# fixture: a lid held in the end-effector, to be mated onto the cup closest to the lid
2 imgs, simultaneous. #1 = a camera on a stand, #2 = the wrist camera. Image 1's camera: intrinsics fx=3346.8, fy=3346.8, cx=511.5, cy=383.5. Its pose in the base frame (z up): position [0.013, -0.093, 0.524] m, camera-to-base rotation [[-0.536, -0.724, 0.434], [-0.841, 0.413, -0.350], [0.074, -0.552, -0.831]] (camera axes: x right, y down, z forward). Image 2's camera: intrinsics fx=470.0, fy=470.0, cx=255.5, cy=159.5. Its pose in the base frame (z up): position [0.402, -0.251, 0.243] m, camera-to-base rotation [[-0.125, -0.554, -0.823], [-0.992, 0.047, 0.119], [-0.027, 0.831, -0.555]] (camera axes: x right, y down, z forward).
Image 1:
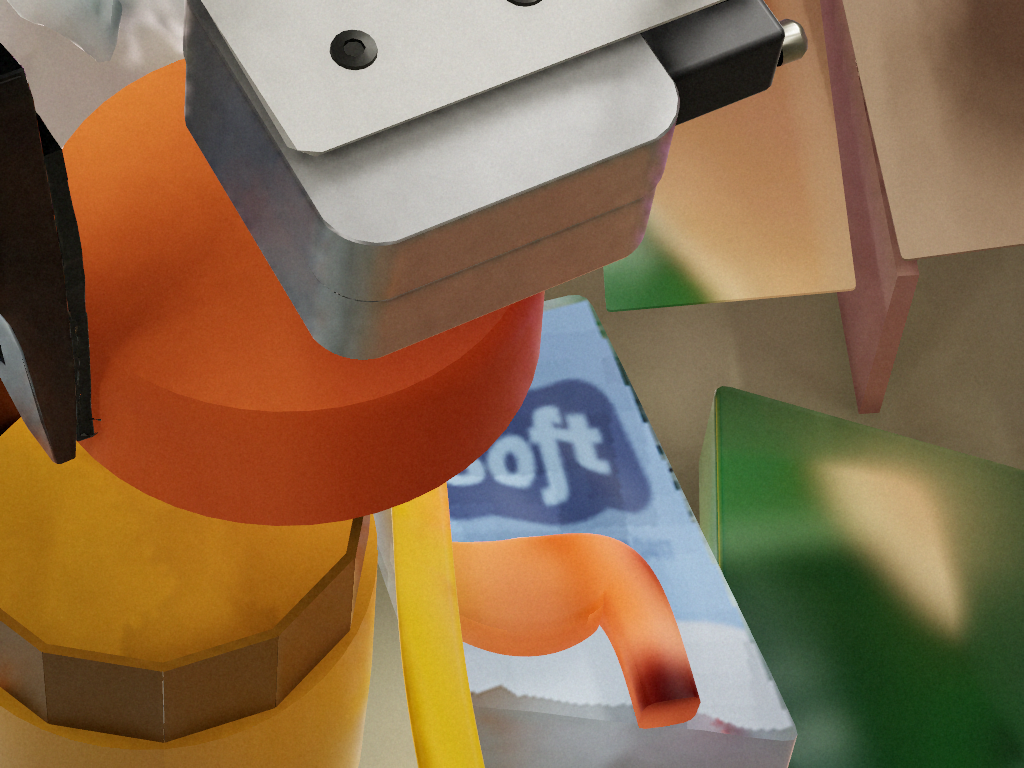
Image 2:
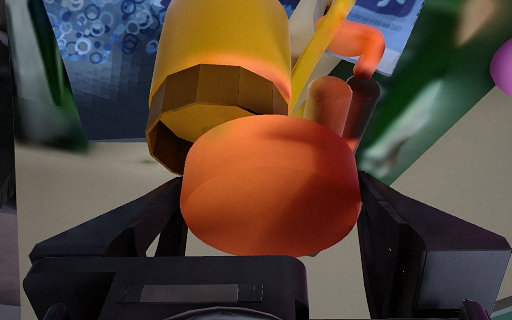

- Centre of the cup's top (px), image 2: (217, 148)
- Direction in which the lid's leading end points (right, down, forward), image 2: [0.02, -0.78, 0.63]
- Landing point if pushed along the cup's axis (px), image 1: (287, 388)
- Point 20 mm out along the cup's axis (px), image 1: (145, 394)

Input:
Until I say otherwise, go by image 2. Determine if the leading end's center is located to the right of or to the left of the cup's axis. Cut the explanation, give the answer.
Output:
Right

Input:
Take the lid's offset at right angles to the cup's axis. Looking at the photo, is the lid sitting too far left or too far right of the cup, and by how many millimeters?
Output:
Too far right, 23 mm
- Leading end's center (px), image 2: (270, 172)
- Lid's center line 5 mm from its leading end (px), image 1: (288, 304)
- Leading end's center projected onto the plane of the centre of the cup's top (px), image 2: (270, 142)
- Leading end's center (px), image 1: (289, 327)

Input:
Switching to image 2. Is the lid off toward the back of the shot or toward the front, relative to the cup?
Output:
Toward the front

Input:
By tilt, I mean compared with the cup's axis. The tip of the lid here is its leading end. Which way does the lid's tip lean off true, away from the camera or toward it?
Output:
Away
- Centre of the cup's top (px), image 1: (148, 473)
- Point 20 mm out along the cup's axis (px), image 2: (213, 187)
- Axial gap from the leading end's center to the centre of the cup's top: 15 mm
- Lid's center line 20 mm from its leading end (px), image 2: (270, 212)

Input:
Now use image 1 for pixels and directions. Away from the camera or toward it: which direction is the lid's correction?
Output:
Toward the camera.

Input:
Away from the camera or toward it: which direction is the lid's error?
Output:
Away from the camera.

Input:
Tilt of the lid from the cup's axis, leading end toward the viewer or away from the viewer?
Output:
Toward

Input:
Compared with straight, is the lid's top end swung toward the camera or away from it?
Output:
The top end is swung away from the camera.
